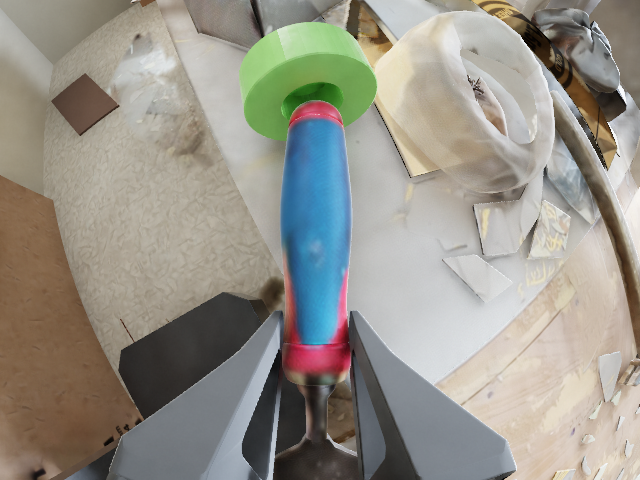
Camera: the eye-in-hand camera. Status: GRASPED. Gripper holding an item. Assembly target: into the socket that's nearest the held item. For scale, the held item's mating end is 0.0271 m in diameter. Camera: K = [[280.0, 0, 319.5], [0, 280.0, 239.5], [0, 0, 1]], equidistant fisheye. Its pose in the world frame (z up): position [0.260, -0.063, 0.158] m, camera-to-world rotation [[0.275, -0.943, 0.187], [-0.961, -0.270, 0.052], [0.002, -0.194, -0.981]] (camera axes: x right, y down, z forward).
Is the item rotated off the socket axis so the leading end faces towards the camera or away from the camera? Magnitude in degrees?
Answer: 7 deg away

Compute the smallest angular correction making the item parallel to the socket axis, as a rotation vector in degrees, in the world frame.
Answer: [2, -4, 14]

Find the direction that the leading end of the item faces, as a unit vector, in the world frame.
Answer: [0.96, 0.28, -0.07]

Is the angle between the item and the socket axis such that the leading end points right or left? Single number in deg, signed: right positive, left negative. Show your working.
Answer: Leading end at (316, 113)
50 mm back along its center line: (315, 206)
If it were straight, that would be at (344, 205)
The difference has a component of 27.2 px left
At about 2.39 px/mm, that's 27.2 / 2.39 = 11.4 mm
Its back end leans asin(11.4 / 50) = 13° that way, so its leading end points right
=> 13

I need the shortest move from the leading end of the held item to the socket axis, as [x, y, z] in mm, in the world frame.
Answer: [0.0, 0.0, -0.1]

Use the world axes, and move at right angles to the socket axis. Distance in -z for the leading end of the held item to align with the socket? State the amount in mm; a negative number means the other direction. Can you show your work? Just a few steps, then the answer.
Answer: Move right ≈ -0.1 mm, along [0.50, -0.85, 0.17]
Move away from the camera ≈ 0.1 mm, along [0.09, -0.15, -0.99]
z: -0.1 × 0.17 + 0.1 × -0.99 = -0.1 mm
=> 0.1
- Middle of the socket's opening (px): (312, 104)
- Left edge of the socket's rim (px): (282, 114)
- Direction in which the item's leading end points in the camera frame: [-0.01, -0.96, 0.27]
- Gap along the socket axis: 6.1 mm
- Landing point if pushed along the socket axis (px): (313, 104)
